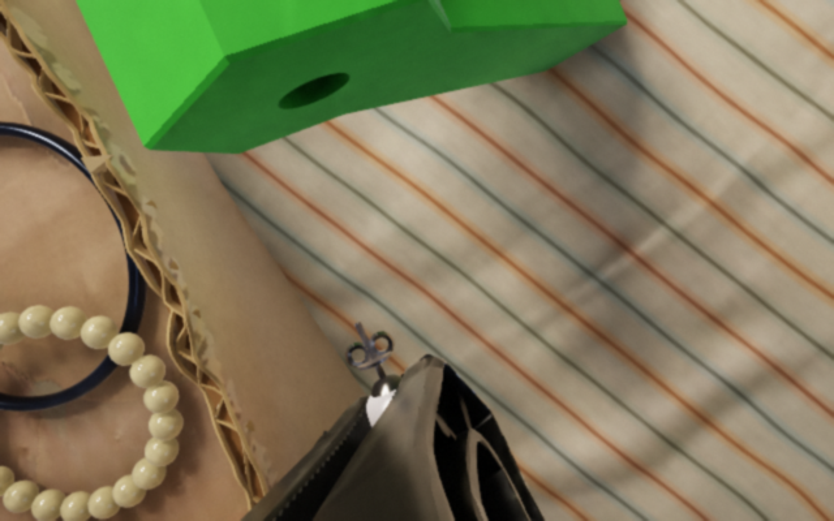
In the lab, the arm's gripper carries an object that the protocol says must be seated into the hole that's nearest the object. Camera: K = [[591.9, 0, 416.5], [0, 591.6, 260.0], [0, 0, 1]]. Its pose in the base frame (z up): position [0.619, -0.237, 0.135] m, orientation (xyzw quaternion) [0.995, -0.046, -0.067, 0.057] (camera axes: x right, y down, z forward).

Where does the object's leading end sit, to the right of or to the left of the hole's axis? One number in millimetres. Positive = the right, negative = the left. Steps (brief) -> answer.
Leading end at (356, 321), hole at (314, 91)
Gap along the axis ≈ 27.0 mm
Pushed straight in, it lands at (266, 121)
Its miss has a component of 56.1 px to the left
Scale that way ≈ 8.44 px/mm
Offset = 56.1 / 8.44 = 6.6 mm
Final answer: -6.6
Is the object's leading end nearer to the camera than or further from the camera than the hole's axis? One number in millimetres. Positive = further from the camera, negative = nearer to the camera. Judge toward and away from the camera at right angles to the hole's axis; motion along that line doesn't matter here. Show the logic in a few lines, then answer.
Leading end at (356, 321), hole at (314, 91)
Gap along the axis ≈ 27.0 mm
Pushed straight in, it lands at (266, 121)
Its miss has a component of 9.1 px further from the camera
Scale that way ≈ 2.22 px/mm
Offset = 9.1 / 2.22 = 4.1 mm
Final answer: +4.1
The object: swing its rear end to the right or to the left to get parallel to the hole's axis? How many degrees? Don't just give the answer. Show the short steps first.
Leading end at (356, 321)
10 mm back along its center line: (390, 392)
If it were straight, that would be at (389, 394)
The difference has a component of 1.2 px to the right
At about 7.99 px/mm, that's 1.2 / 7.99 = 0.2 mm
Its rear end leans asin(0.2 / 10) = 1° that way, so its leading end points to the left
Final answer: Left, 1 deg
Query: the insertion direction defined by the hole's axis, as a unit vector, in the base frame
[-0.31, 0.95, 0.00]
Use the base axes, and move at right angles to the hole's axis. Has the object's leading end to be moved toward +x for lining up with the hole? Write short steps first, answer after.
Move to the right ≈ 6.7 mm, along [0.92, 0.30, -0.25]
Move further from the camera ≈ -4.1 mm, along [-0.24, -0.08, -0.97]
x: 6.7 × 0.92 + -4.1 × -0.24 = 7.1 mm
Final answer: Yes
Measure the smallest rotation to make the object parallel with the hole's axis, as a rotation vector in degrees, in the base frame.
[-4, -1, 0]
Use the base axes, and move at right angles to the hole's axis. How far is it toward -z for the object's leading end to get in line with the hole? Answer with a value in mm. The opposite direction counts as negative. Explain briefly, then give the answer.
Move to the right ≈ 6.7 mm, along [0.92, 0.30, -0.25]
Move further from the camera ≈ -4.1 mm, along [-0.24, -0.08, -0.97]
z: 6.7 × -0.25 + -4.1 × -0.97 = 2.3 mm
Final answer: -2.3
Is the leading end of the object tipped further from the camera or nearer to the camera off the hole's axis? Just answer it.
Nearer
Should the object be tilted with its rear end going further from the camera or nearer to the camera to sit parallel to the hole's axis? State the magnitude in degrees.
Nearer, 4 deg
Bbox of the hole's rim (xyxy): [278, 72, 349, 108]
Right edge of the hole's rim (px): (350, 76)
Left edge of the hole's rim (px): (278, 106)
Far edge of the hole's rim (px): (316, 101)
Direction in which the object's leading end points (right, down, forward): [-0.41, -0.90, -0.13]
